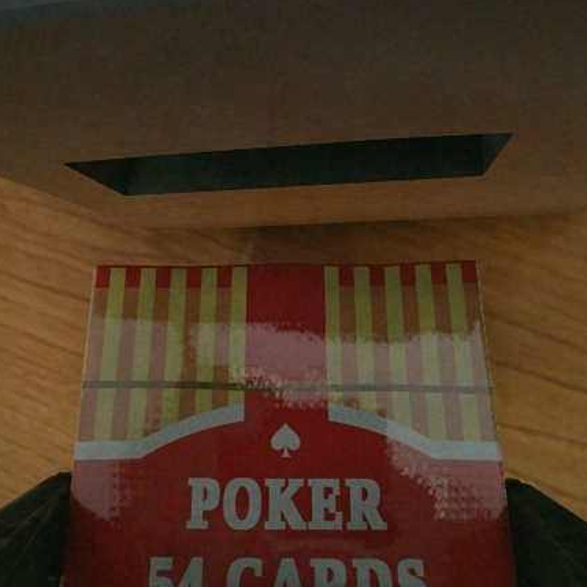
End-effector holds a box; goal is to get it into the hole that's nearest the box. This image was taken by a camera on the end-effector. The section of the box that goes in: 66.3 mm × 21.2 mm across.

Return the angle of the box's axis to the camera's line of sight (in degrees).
71 degrees
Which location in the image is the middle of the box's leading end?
[284, 279]
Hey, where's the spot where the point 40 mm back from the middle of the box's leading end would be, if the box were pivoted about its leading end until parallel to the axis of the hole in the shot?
[287, 496]
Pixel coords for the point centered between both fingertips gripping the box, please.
[286, 508]
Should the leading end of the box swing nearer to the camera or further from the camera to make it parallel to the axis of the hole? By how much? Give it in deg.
nearer, 15 degrees
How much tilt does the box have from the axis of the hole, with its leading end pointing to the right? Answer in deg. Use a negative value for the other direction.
0
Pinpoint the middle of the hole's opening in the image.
[282, 169]
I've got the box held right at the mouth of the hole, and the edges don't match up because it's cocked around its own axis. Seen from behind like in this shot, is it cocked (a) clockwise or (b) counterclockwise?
a
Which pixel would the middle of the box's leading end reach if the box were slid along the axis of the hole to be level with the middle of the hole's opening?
[283, 182]
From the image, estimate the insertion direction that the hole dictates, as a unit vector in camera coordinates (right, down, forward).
[-0.01, -1.00, 0.05]
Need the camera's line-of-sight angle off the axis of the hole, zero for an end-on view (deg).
75 degrees
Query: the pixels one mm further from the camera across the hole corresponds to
1.6
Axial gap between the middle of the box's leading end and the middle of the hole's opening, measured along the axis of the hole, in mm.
18 mm
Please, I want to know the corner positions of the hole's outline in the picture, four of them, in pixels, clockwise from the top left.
[55, 162], [517, 129], [482, 176], [126, 196]
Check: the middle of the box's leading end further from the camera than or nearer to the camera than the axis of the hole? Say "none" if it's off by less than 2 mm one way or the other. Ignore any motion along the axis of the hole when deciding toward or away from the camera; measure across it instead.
further
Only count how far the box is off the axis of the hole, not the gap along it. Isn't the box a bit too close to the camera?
No
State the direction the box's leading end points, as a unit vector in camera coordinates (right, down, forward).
[0.00, -0.95, 0.30]
